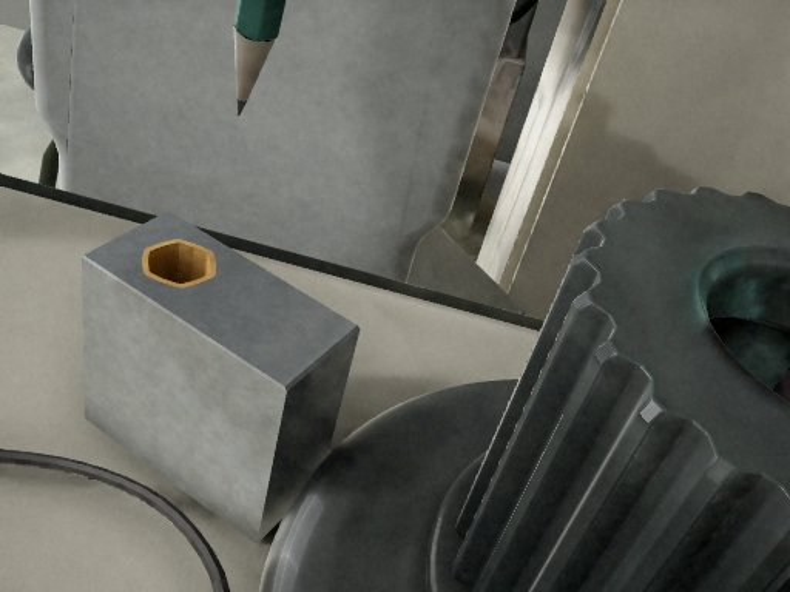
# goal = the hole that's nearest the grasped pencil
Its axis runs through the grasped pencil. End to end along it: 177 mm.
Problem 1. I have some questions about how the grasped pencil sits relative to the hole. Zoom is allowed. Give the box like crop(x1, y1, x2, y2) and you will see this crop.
crop(10, 0, 410, 400)
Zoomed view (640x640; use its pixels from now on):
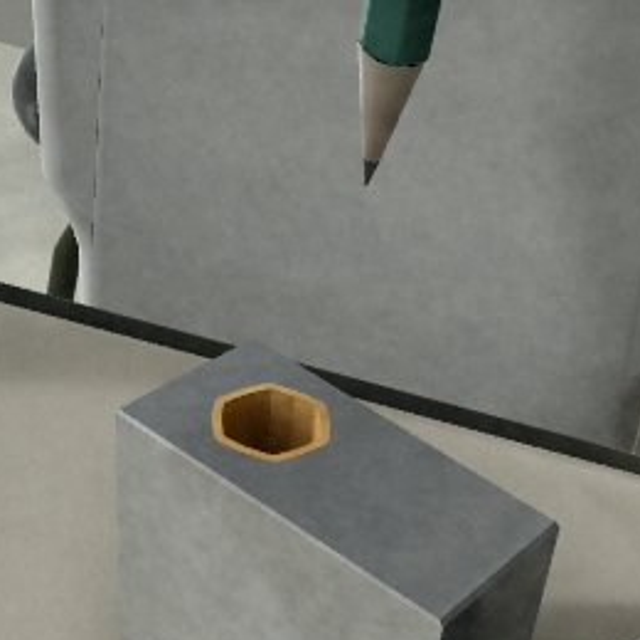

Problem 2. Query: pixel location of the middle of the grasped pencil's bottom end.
(366, 185)

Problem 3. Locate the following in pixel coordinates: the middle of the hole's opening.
(271, 420)

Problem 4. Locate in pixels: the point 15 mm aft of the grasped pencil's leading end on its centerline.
(388, 70)

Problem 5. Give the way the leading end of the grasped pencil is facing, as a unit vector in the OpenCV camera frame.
[-0.29, 0.61, 0.74]

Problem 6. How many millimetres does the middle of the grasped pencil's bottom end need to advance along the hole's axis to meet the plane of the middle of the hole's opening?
32 mm

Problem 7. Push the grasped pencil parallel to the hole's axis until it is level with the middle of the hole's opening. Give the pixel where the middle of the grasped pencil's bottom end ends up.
(340, 416)

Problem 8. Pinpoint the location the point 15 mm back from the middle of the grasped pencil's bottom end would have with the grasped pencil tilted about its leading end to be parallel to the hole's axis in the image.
(380, 54)

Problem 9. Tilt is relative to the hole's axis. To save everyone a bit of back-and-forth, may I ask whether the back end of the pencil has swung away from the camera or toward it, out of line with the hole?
Toward

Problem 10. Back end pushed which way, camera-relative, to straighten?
Away from the camera.

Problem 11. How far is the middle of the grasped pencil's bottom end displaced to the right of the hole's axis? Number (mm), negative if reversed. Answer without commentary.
8

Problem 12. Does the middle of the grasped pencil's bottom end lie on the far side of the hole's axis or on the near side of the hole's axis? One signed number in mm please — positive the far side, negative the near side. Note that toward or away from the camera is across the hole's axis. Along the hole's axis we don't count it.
2

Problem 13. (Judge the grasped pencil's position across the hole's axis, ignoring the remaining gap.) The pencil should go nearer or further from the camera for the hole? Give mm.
Nearer, 2 mm.

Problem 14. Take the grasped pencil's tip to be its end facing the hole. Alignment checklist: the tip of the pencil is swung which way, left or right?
left

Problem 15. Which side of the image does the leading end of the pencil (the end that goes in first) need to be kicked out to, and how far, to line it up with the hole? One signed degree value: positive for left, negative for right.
-3°
